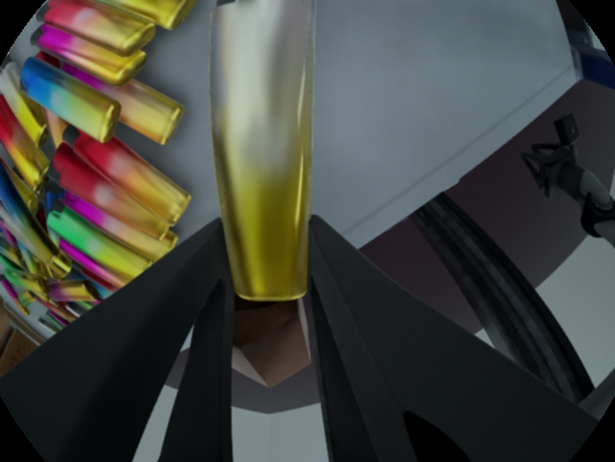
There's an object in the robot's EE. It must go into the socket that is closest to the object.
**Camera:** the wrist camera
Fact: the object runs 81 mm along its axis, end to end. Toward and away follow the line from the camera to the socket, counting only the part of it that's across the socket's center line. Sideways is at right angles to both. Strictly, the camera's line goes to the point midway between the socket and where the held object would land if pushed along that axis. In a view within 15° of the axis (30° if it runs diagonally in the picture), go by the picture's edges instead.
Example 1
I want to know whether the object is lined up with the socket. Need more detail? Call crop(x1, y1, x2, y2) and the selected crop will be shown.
crop(60, 40, 430, 410)
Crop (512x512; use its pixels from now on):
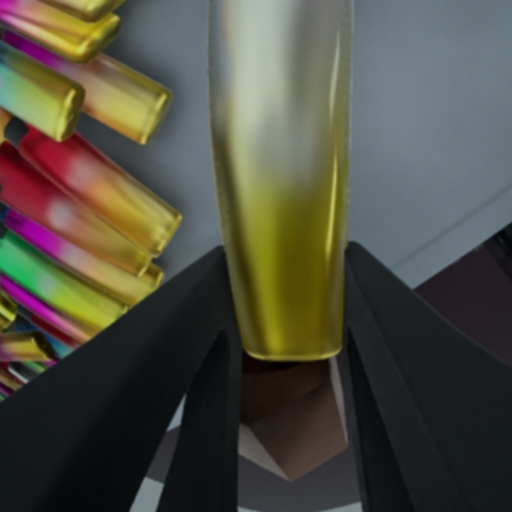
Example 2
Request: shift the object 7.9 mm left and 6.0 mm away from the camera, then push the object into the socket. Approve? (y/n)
No. Tilt the object's back end 9° left and 4° toward the camera, pivoting on its leading end. Then make that move, and slide it straight in.
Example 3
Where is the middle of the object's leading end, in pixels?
(293, 346)
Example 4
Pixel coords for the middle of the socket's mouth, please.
(256, 351)
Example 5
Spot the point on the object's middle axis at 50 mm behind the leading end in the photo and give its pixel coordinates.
(279, 79)
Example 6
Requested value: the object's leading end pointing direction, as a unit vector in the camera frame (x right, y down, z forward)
[-0.02, 0.88, 0.48]
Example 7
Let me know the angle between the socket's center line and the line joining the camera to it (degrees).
43°
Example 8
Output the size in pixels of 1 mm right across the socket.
4.4
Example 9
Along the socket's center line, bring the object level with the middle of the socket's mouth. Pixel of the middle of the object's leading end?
(297, 358)
